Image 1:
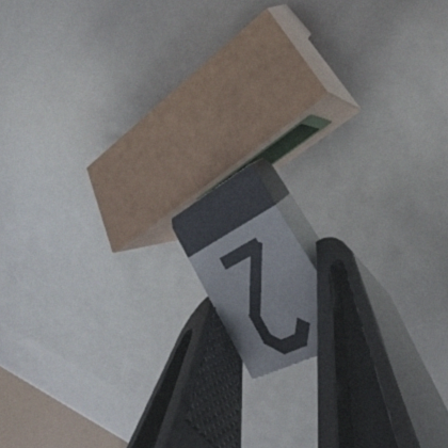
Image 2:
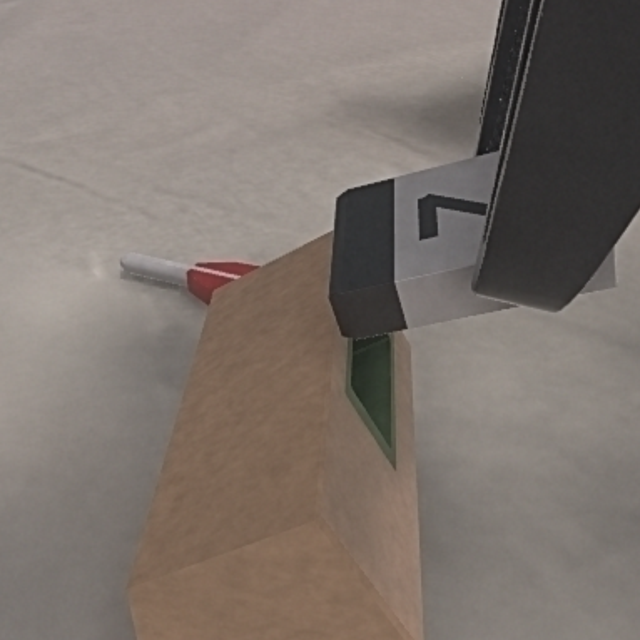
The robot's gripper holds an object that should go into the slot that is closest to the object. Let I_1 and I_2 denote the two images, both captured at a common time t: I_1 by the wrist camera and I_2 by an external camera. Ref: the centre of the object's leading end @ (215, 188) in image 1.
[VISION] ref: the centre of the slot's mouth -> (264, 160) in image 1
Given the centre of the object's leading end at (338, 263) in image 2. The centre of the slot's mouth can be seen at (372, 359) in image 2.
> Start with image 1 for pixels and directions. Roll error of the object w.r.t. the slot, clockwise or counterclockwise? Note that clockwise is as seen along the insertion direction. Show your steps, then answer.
Across its leading end, its midline runs from (178, 214) to (258, 159)
Matched to the slot, that would run from (175, 216) to (260, 158)
So it's rolled about 6° counterclockwise
So: Counterclockwise
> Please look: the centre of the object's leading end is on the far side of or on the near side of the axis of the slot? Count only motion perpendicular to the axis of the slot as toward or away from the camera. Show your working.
Image 1: leading end at (215, 188), slot at (264, 160)
Image 2: leading end at (338, 263), slot at (372, 359)
Let g be the gap along the axis, d the offset away from image 1's camera, and s the offset to the right in image 1
s ≈ -13.3 mm
In image 1 it looks 0.2 mm out along the axis: 0.96 g + 0.26 d + 0.02 s = 0.2
In image 2 it looks -14.3 mm across the axis (down is positive): 1.0 d - 0.08 s = -14.3
Solving: g = 4.6 mm, d = -15.4 mm
So: Near side
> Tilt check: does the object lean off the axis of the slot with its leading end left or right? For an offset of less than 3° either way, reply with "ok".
Left
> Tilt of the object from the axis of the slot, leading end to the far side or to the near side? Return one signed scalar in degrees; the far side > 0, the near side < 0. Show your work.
If it were straight, the object would be seen about 75° from end-on
It's seen about 87° from end-on
Its back end leans 87 - 75 = 12° to the far side, so its leading end points to the near side
So: -12
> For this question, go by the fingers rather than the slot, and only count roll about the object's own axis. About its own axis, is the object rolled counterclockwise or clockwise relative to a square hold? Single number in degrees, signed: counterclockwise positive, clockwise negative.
6
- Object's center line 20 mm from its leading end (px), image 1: (266, 275)
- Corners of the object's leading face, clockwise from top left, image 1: (168, 220), (249, 163), (265, 155), (187, 209)
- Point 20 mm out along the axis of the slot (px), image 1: (305, 234)
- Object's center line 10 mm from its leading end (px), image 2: (408, 247)
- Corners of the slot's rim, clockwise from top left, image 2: (355, 279), (390, 338), (391, 450), (350, 386)
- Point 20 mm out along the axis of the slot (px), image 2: (491, 308)
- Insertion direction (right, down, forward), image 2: [-0.86, 0.34, 0.39]
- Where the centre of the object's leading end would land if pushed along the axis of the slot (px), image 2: (309, 277)
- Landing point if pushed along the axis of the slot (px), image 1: (207, 170)
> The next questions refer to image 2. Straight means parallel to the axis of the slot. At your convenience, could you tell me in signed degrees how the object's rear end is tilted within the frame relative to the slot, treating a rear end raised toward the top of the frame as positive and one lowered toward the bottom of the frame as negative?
-13°
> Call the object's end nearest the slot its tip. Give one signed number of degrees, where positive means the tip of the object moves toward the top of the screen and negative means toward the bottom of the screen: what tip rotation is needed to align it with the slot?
-13
